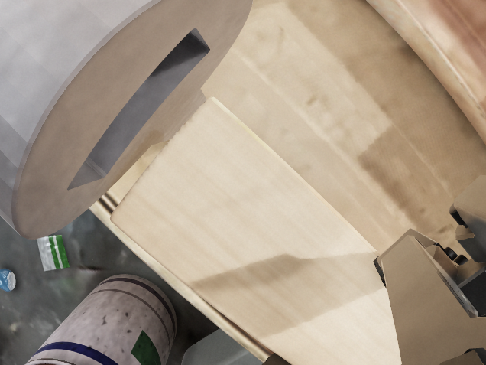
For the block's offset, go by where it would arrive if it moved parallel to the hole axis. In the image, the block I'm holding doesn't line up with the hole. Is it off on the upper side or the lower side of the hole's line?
lower
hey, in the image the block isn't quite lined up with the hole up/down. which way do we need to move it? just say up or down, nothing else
up
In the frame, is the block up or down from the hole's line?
It's down from the line in the frame.
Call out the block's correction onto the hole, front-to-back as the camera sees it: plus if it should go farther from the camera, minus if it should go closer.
-22.0 mm
